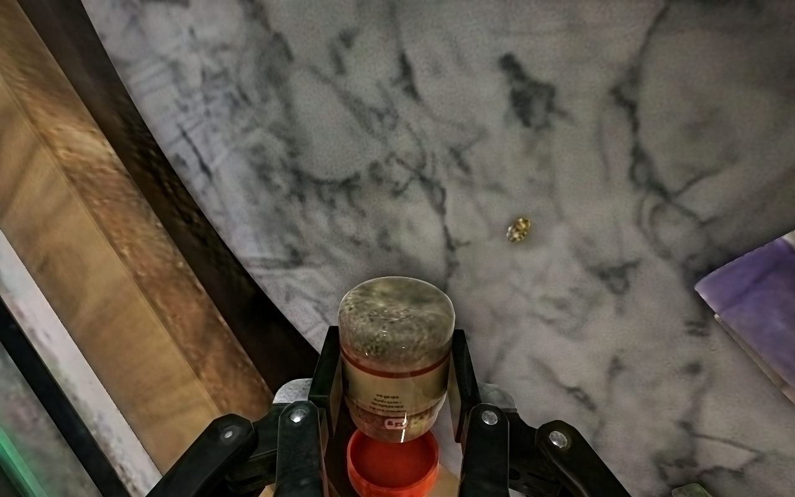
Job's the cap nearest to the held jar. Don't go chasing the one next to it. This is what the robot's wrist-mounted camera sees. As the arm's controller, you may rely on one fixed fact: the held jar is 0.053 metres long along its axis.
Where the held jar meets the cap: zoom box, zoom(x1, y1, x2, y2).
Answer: zoom(230, 207, 520, 497)
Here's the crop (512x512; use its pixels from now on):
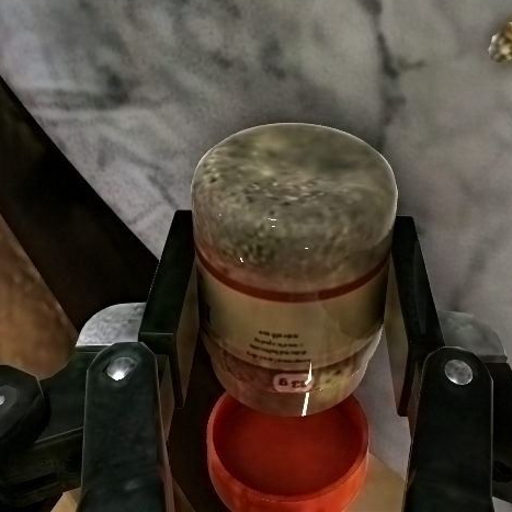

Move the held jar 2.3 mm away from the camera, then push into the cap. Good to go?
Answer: No. Swing the held jar's rear end 7° away from the camera, pivoting on its leading end. Then make that move, and push it straight in.

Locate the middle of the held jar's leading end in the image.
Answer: [289, 344]

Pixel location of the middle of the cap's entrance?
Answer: [288, 425]

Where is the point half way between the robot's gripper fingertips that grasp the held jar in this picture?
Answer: [292, 237]

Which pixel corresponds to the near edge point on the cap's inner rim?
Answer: [287, 497]

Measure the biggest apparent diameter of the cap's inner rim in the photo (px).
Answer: 152

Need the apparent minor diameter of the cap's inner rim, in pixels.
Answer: 126

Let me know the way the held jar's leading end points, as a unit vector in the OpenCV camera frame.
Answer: [-0.03, 0.92, 0.39]

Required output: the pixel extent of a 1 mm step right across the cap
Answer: 3.7

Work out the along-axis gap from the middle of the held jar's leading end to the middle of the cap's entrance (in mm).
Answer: 27.5

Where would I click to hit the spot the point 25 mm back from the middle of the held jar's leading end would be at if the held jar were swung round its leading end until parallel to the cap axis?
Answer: [290, 256]

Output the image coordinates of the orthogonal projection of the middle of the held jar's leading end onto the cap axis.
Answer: [288, 338]
